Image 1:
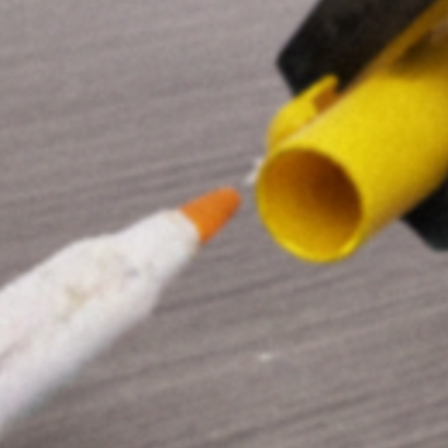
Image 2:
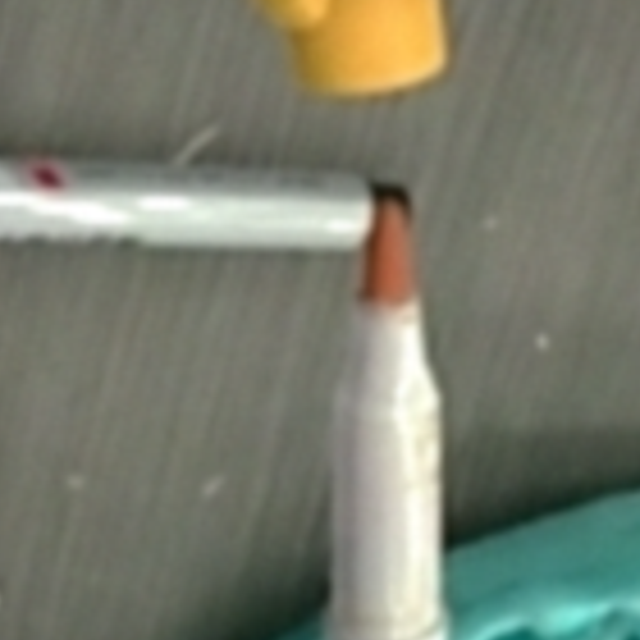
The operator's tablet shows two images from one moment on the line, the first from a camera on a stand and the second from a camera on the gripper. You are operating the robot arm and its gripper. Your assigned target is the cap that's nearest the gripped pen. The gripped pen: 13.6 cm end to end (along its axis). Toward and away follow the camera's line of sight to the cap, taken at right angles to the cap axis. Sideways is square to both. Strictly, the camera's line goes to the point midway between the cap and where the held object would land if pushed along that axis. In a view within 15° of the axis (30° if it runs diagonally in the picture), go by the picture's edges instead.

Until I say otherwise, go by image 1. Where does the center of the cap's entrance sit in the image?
[310, 203]
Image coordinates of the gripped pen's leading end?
[234, 195]
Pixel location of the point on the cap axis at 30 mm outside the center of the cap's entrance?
[106, 358]
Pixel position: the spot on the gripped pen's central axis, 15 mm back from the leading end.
[113, 282]
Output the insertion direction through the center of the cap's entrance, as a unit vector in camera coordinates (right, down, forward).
[0.38, -0.25, 0.89]
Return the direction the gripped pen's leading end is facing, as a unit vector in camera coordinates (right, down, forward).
[0.48, -0.33, 0.81]
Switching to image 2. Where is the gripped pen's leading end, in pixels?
[386, 201]
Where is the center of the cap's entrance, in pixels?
[370, 71]
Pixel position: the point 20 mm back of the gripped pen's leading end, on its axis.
[386, 442]
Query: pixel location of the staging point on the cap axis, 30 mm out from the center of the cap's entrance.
[423, 435]
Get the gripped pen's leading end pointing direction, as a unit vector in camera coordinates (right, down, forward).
[0.00, -0.83, -0.56]
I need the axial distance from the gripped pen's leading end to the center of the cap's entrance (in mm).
8.5
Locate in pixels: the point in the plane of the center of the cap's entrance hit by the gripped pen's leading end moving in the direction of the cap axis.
[369, 88]
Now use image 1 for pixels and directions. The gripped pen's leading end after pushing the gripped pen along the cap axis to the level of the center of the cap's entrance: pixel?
[287, 158]
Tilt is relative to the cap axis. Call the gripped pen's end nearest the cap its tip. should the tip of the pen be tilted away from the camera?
yes
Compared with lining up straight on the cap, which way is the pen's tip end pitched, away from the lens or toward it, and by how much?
Toward the lens, 8°
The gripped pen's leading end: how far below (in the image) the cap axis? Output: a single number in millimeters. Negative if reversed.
-4.1
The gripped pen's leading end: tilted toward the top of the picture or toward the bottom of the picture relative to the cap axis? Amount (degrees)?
0 degrees
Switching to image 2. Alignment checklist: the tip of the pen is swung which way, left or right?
right
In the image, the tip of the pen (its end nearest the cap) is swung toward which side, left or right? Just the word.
right
